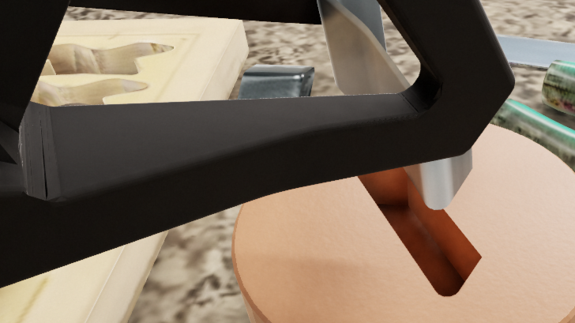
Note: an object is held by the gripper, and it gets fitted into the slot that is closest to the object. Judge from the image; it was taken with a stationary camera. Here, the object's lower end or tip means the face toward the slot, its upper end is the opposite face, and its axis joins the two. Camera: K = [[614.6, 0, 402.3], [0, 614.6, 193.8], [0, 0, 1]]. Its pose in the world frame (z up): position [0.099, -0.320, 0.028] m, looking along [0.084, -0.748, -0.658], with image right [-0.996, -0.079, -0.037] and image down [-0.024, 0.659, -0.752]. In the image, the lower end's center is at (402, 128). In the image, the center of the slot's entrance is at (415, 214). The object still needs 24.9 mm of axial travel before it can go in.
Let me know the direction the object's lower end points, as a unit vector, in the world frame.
[-0.07, -0.07, -1.00]

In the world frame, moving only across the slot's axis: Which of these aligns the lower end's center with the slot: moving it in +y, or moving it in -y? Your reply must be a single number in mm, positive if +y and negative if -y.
-1.7

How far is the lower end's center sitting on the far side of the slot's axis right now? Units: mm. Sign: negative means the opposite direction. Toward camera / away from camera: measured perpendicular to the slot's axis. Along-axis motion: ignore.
-1.5

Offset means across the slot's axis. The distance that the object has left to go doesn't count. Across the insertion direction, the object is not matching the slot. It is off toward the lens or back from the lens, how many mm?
Toward the lens, 1.5 mm.
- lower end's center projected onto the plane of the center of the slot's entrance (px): (406, 219)

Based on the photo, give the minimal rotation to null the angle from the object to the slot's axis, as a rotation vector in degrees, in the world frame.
[4, -4, 0]
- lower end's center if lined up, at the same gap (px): (412, 123)
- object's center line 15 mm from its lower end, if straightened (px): (399, 59)

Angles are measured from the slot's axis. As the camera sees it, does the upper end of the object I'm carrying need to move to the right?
Yes

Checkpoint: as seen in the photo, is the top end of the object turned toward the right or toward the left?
left

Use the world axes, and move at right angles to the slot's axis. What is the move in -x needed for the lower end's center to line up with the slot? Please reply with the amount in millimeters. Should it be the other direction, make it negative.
2.0

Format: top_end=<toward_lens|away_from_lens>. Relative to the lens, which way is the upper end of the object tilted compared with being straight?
top_end=toward_lens

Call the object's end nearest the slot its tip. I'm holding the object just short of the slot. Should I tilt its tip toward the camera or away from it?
Toward the camera.
